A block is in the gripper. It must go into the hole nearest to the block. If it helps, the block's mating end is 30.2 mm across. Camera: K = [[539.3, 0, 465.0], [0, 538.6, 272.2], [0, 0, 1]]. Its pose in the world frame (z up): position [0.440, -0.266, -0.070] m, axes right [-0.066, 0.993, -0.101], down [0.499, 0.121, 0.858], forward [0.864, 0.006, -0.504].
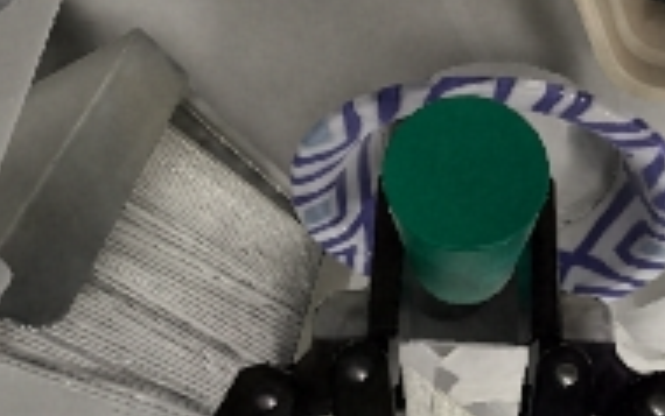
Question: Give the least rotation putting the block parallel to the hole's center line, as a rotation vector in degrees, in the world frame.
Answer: [0, 0, -1]
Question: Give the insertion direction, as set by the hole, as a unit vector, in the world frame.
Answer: [0.95, -0.01, -0.30]
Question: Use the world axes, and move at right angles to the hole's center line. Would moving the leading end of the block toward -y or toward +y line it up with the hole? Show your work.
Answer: Move to the right ≈ -3.7 mm, along [-0.03, 0.99, -0.11]
Move toward the bottom of the picture ≈ -2.4 mm, along [0.30, 0.12, 0.95]
y: -3.7 × 0.99 + -2.4 × 0.12 = -4.0 mm
=> -y
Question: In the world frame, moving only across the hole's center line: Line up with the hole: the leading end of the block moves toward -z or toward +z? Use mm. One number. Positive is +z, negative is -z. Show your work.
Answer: Move to the right ≈ -3.7 mm, along [-0.03, 0.99, -0.11]
Move toward the bottom of the picture ≈ -2.4 mm, along [0.30, 0.12, 0.95]
z: -3.7 × -0.11 + -2.4 × 0.95 = -1.9 mm
=> -1.9
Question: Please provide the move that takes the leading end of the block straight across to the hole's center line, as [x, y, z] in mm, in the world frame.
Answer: [-0.6, -4.0, -1.9]
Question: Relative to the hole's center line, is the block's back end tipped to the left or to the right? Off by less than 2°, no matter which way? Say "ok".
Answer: ok
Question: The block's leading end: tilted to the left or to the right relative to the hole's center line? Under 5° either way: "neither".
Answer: neither
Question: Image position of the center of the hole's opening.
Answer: (448, 276)
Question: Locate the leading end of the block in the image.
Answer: (463, 252)
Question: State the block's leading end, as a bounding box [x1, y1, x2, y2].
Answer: [410, 203, 515, 304]
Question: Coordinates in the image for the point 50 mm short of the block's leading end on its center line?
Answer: (467, 188)
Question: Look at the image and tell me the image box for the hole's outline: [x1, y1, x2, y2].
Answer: [402, 232, 494, 321]
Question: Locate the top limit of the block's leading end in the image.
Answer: (463, 202)
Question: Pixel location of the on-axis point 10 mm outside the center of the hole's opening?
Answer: (448, 269)
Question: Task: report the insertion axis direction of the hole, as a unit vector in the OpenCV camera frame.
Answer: [-0.04, 0.22, 0.97]
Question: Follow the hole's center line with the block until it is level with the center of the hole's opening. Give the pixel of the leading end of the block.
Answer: (458, 282)
